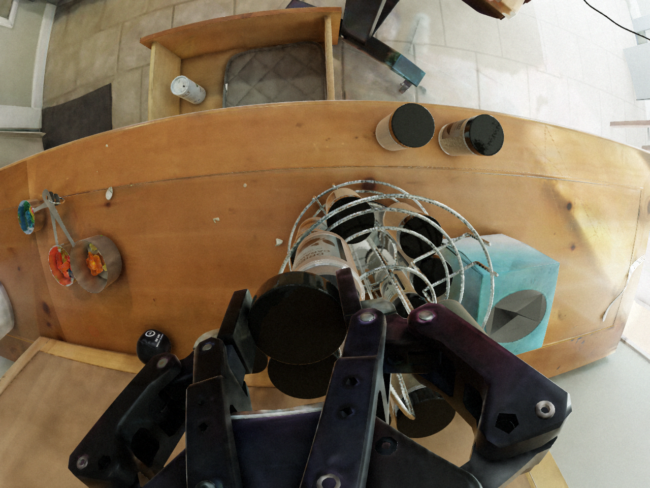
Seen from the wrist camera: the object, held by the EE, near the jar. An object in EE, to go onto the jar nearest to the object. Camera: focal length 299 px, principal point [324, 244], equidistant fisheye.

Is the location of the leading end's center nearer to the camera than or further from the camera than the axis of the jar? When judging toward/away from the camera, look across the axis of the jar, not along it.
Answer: nearer

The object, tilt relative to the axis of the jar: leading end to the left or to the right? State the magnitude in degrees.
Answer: 3 deg left

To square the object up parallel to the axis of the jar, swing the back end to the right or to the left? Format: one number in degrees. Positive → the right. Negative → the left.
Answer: -3

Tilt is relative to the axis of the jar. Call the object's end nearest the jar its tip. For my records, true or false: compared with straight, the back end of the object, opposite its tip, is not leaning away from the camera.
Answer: False

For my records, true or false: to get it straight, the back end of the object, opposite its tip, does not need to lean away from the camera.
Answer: True

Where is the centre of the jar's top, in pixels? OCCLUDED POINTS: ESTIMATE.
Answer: [326, 308]

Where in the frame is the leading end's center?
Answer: [298, 312]

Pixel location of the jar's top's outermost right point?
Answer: [365, 310]

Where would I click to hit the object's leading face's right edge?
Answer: [345, 313]

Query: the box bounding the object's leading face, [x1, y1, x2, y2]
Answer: [251, 270, 345, 348]

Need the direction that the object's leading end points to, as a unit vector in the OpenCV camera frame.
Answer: [-0.06, -0.36, 0.93]

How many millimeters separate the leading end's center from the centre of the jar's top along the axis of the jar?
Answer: 13 mm

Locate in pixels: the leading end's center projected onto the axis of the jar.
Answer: [326, 321]

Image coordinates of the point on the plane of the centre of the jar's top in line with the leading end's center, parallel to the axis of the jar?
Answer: [299, 301]
